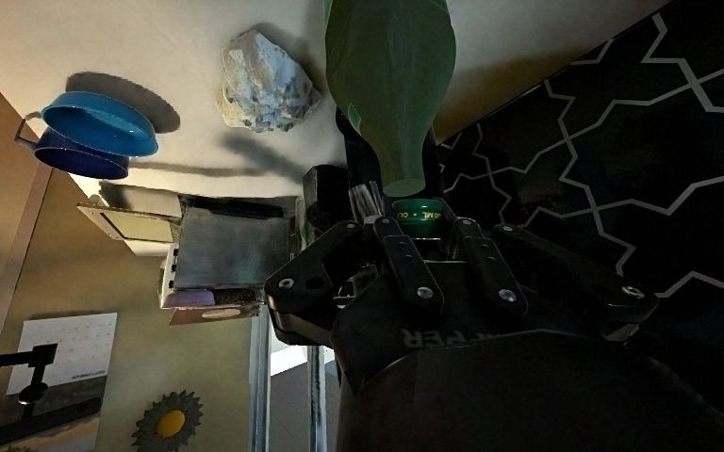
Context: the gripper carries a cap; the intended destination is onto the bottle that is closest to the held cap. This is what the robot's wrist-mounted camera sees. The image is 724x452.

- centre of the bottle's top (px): x=403, y=188
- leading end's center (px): x=416, y=203
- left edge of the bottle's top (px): x=382, y=192
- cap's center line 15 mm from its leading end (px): x=416, y=226
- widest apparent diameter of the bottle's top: 43 px
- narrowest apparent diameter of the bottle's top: 17 px
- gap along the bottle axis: 5.2 mm
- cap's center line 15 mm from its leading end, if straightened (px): x=419, y=225
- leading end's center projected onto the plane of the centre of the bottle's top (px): x=415, y=195
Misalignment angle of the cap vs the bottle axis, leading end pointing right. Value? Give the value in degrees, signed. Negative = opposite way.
8
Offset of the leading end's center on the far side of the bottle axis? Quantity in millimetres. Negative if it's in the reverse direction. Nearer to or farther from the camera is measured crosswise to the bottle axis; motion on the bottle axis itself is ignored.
14.1
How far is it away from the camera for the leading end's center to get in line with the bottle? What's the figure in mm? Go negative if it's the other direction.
-14.1
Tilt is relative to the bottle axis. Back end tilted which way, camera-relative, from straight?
Away from the camera.
